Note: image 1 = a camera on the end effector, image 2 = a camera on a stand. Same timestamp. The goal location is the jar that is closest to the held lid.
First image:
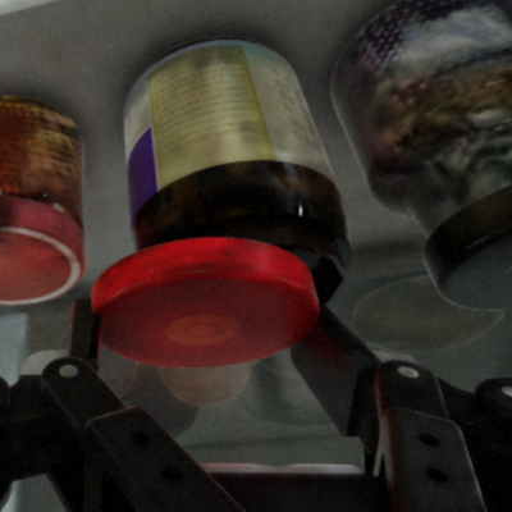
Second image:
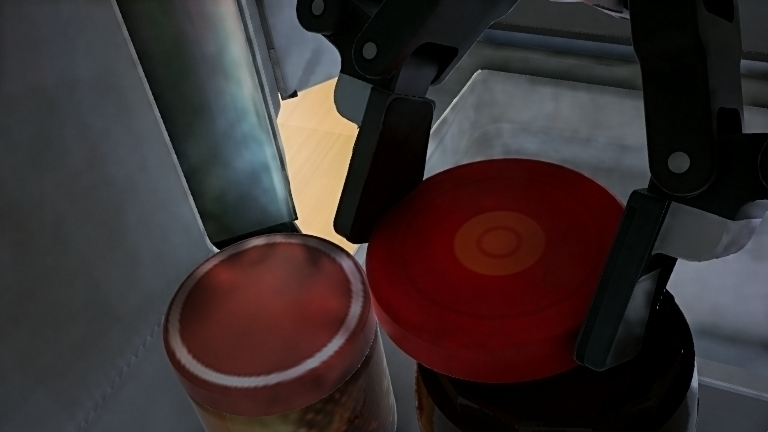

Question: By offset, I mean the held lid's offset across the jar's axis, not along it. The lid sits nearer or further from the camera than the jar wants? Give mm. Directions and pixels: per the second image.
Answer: Further, 12.7 mm.
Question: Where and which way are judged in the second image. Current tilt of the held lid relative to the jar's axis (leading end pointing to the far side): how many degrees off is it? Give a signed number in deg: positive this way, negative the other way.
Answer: -1
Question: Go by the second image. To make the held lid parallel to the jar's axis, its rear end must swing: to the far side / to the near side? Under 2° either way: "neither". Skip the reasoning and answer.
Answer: neither
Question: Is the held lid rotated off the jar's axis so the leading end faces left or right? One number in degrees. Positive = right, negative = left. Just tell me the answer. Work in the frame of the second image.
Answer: 1
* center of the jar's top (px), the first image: [247, 294]
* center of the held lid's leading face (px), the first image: [198, 295]
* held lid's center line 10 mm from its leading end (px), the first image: [202, 327]
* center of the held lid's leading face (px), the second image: [502, 274]
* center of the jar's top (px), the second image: [551, 321]
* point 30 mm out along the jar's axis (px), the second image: [550, 229]
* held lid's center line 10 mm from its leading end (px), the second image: [499, 245]
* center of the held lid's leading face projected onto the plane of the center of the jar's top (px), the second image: [502, 281]
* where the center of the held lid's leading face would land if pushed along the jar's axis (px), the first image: [197, 288]
